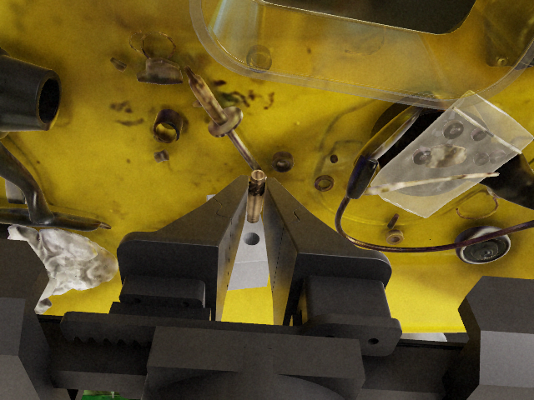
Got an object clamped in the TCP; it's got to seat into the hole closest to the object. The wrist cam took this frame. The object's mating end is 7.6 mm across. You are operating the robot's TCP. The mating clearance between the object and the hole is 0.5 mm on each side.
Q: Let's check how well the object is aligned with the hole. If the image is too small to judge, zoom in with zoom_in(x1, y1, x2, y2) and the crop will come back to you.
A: zoom_in(190, 170, 300, 280)
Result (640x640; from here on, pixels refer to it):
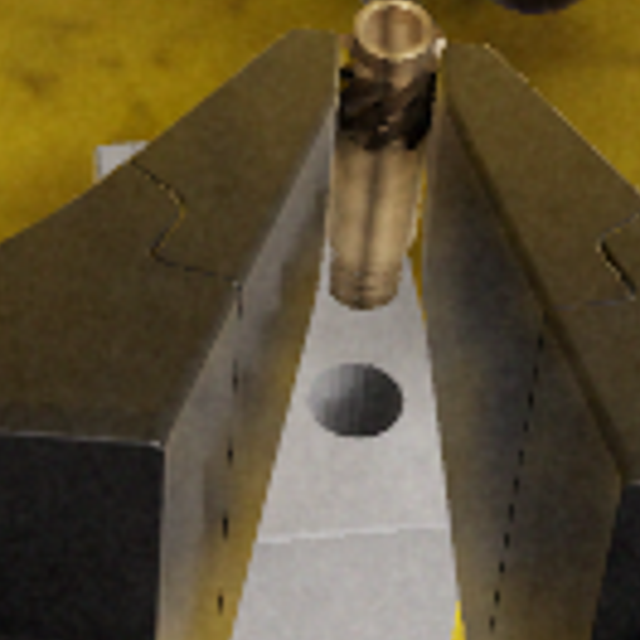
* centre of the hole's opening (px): [355, 400]
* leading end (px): [363, 277]
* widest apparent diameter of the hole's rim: 98 px
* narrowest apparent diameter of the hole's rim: 75 px
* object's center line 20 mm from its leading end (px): [380, 134]
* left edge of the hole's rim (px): [306, 395]
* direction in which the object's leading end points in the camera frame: [-0.10, 0.60, 0.80]
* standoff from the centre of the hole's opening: 12.4 mm
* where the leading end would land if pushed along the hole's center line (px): [352, 371]
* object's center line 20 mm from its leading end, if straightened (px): [381, 107]
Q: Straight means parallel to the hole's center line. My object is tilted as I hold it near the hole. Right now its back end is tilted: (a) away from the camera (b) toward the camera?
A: b
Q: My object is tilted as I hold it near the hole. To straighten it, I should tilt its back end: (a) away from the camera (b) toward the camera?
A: a
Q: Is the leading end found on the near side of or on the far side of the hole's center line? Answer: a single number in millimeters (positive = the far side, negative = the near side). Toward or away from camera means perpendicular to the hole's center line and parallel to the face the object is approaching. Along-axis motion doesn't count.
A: 3.2
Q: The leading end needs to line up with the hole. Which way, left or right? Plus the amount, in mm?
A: 0.5 mm right
